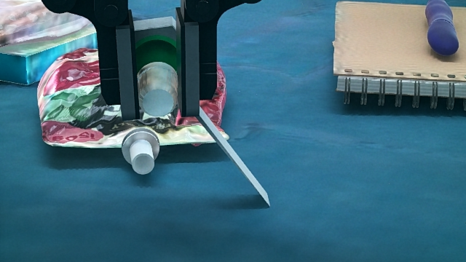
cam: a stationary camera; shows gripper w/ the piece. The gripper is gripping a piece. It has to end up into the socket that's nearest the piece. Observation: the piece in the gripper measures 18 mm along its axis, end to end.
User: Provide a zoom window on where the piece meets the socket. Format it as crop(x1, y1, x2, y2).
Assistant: crop(70, 10, 210, 150)
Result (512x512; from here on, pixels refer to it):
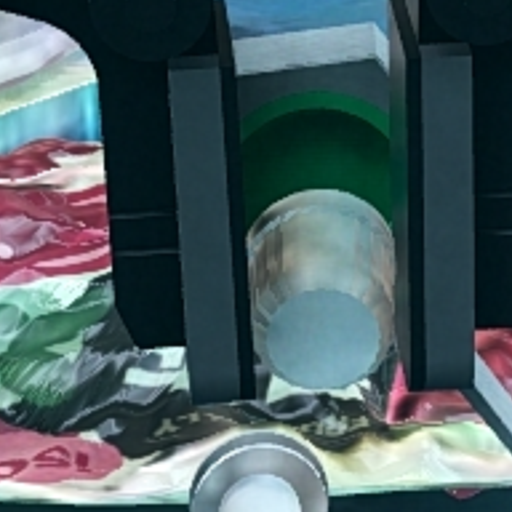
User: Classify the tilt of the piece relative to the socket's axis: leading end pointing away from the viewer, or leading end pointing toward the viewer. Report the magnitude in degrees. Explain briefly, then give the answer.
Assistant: Leading end at (318, 254)
10 mm back along its center line: (320, 301)
If it were straight, that would be at (319, 281)
The difference has a component of 20.8 px away from the viewer
At about 9.31 px/mm, that's 20.8 / 9.31 = 2.2 mm
Its tail end leans asin(2.2 / 10) = 13° that way, so its leading end points toward the viewer
=> Toward, 13 degrees
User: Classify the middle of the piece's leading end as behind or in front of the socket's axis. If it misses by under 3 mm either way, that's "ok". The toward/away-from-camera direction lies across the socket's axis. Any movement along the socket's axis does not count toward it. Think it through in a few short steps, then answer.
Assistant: Leading end at (318, 254), socket at (315, 198)
Gap along the axis ≈ 7.1 mm
Pushed straight in, it lands at (318, 236)
Its miss has a component of 38.4 px away from the viewer
Scale that way ≈ 9.07 px/mm
Offset = 38.4 / 9.07 = 4.2 mm
=> Behind
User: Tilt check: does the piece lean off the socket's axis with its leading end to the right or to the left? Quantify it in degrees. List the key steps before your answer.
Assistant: Leading end at (318, 254)
10 mm back along its center line: (320, 301)
If it were straight, that would be at (319, 281)
The difference has a component of 1.1 px to the right
At about 9.72 px/mm, that's 1.1 / 9.72 = 0.1 mm
Its tail end leans asin(0.1 / 10) = 1° that way, so its leading end points to the left
=> Left, 1 degree
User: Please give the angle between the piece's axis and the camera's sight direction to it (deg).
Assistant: 29 degrees
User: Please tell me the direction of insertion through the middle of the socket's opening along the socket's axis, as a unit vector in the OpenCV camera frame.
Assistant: [-0.06, -0.31, 0.95]
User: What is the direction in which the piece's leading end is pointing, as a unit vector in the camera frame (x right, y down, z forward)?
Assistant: [-0.07, -0.52, 0.85]
